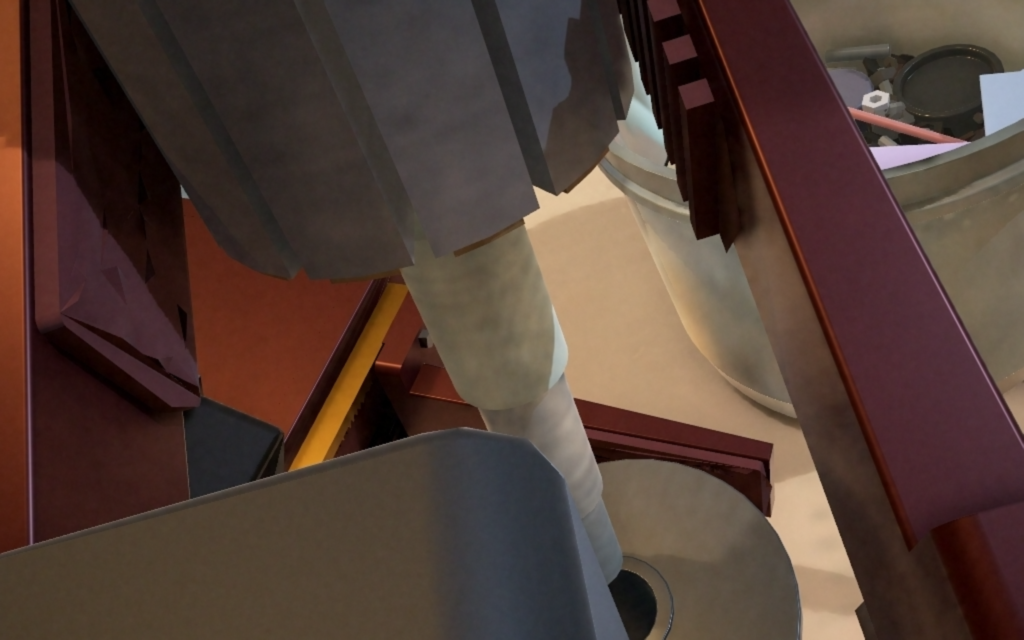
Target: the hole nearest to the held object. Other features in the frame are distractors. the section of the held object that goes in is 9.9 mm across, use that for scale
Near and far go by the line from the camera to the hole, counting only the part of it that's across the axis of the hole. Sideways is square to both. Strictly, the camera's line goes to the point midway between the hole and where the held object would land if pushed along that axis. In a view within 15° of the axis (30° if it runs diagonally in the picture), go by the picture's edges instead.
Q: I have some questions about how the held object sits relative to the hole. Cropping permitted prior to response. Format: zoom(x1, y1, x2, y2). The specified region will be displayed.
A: zoom(450, 430, 660, 640)
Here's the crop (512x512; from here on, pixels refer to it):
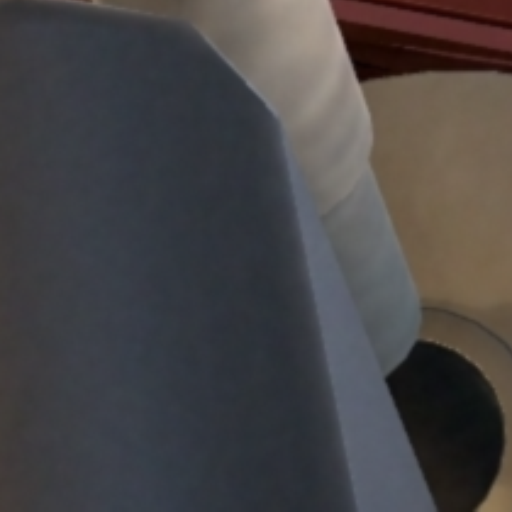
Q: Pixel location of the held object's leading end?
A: (347, 331)
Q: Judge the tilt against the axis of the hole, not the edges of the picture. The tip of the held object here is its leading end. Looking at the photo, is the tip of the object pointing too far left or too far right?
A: It's pointing too far left.
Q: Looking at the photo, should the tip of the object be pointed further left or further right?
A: It should be pointed further right.
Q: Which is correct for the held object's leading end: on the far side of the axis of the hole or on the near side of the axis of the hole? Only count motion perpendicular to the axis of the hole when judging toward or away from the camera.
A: far side
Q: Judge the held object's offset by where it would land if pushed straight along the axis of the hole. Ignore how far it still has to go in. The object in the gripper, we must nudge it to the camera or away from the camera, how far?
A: To the camera, 6.8 mm.
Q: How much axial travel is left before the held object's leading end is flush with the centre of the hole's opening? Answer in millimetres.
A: 2.5 mm
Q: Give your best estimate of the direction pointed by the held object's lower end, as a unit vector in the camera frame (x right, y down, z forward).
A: [0.28, 0.72, 0.64]
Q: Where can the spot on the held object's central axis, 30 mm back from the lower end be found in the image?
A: (223, 27)
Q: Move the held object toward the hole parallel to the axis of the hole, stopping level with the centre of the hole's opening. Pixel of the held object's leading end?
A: (358, 350)
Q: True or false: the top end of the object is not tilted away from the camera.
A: False
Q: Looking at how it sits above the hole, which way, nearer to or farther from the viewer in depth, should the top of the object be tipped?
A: Toward the viewer
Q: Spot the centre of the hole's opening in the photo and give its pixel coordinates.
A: (393, 443)
